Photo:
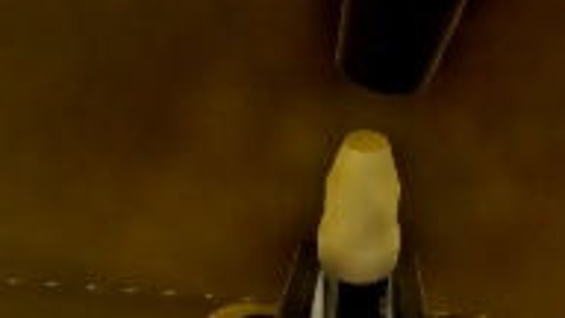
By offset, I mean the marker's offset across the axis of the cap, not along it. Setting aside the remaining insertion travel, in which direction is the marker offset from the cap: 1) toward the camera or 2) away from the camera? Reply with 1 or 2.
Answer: 2
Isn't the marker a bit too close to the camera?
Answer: No
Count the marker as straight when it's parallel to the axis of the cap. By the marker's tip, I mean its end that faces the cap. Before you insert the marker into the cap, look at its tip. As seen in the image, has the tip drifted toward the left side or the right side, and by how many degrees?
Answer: The left side, 10 degrees
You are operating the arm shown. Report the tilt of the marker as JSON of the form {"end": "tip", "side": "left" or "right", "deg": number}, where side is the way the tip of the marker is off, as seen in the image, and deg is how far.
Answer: {"end": "tip", "side": "left", "deg": 10}
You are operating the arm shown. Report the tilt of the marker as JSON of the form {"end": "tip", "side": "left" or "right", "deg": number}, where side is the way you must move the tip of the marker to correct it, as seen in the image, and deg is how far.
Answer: {"end": "tip", "side": "right", "deg": 10}
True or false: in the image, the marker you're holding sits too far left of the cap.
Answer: False
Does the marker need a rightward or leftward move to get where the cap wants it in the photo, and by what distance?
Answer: Leftward, 0.9 mm
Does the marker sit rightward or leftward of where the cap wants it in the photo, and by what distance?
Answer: Rightward, 0.9 mm
